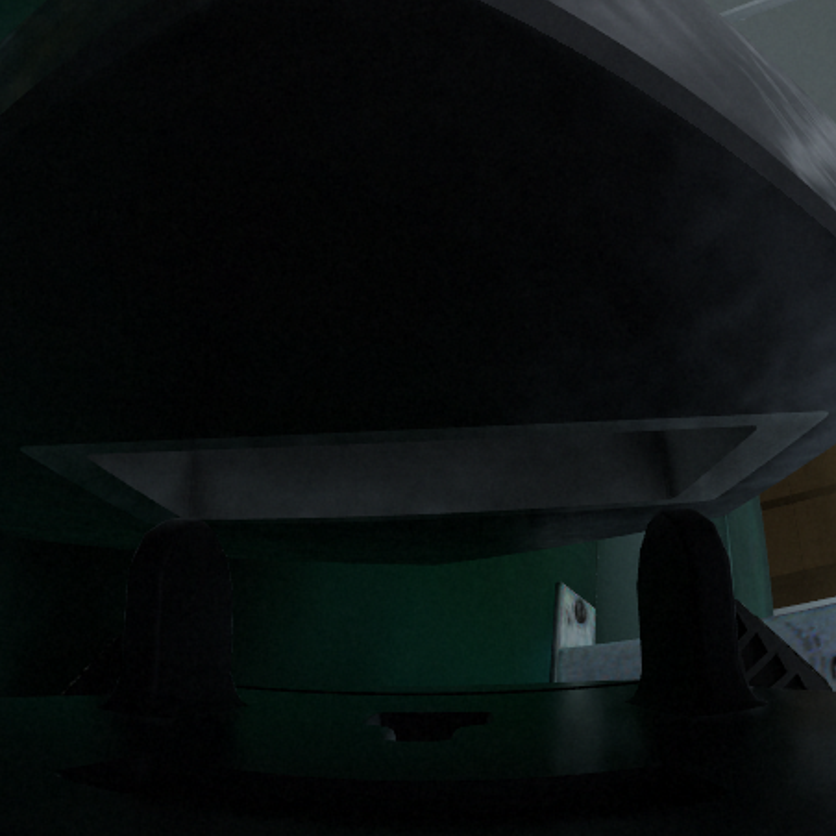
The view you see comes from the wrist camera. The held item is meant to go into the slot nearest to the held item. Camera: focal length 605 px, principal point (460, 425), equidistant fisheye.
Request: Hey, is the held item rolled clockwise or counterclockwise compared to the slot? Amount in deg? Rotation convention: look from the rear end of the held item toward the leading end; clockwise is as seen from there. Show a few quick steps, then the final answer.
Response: Across its leading end, its midline runs from (175, 520) to (688, 509)
Matched to the slot, that would run from (173, 518) to (686, 511)
So it's rolled about 1° counterclockwise
So: Counterclockwise, 1°
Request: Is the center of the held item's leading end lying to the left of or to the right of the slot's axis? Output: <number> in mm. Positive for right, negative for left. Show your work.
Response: Leading end at (425, 520), slot at (421, 484)
Gap along the axis ≈ 3.4 mm
Pushed straight in, it lands at (424, 493)
Its miss has a component of 2.8 px right
Scale that way ≈ 8.73 px/mm
Offset = 2.8 / 8.73 = 0.3 mm
So: 0.3
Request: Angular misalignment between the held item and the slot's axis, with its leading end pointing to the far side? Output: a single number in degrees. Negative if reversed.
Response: 0
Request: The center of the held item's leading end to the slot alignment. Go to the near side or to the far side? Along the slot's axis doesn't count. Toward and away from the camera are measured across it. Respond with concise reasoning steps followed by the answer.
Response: Leading end at (425, 520), slot at (421, 484)
Gap along the axis ≈ 3.4 mm
Pushed straight in, it lands at (424, 493)
Its miss has a component of 8.2 px to the far side
Scale that way ≈ 2.45 px/mm
Offset = 8.2 / 2.45 = 3.3 mm
So: Near side
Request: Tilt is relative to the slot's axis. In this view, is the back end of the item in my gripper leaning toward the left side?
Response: Yes
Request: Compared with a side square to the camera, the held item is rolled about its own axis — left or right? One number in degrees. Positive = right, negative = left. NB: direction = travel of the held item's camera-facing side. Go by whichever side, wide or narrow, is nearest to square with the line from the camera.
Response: -4
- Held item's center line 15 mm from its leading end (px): (426, 651)
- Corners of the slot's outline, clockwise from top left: (82, 454), (761, 425), (674, 498), (184, 519)
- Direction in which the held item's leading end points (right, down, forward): [-0.02, -0.93, 0.37]
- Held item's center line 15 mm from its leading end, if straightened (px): (430, 651)
